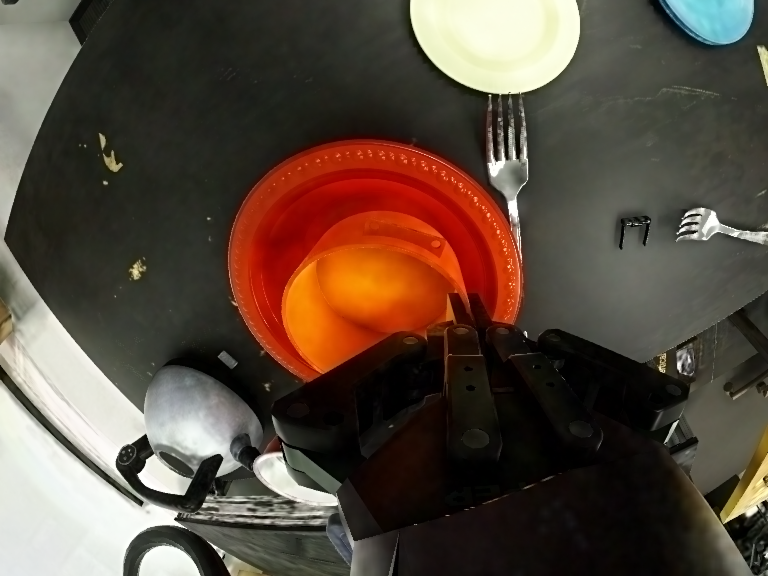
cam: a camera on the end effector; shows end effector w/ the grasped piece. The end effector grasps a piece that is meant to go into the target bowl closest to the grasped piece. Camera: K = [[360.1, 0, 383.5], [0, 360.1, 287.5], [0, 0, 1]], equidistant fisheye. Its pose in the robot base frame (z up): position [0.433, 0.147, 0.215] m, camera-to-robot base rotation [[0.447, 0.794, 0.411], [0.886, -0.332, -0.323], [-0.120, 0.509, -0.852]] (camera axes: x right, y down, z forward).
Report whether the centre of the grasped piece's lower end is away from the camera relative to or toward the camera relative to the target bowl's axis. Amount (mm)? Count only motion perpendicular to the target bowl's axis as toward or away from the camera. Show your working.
Leading end at (385, 277), target bowl at (364, 292)
Gap along the axis ≈ 5.4 mm
Pushed straight in, it lands at (386, 272)
Its miss has a component of 25.4 px toward the camera
Scale that way ≈ 1.54 px/mm
Offset = 25.4 / 1.54 = 16.5 mm
Answer: toward, 16.5 mm
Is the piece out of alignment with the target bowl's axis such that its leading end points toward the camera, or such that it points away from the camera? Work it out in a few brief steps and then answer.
Leading end at (385, 277)
30 mm back along its center line: (378, 313)
If it were straight, that would be at (377, 309)
The difference has a component of 3.8 px away from the camera
At about 1.77 px/mm, that's 3.8 / 1.77 = 2.1 mm
Its back end leans asin(2.1 / 30) = 4° that way, so its leading end points toward the camera
Answer: toward
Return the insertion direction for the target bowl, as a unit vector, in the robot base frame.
[0.00, 0.00, -1.00]
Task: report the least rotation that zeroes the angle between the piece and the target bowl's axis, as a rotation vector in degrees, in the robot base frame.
[-2, -4, 0]
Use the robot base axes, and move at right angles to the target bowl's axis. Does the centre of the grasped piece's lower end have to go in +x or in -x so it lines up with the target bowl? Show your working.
Move right ≈ -9.0 mm, along [0.66, 0.75, 0.00]
Move away from the camera ≈ 16.4 mm, along [0.75, -0.66, 0.00]
x: -9.0 × 0.66 + 16.4 × 0.75 = 6.4 mm
Answer: +x
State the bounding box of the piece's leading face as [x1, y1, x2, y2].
[315, 211, 457, 331]
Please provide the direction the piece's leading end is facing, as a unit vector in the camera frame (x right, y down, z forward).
[0.11, -0.57, 0.81]
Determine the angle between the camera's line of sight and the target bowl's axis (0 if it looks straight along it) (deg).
33°
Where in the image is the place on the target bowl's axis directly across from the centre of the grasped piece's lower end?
(362, 297)
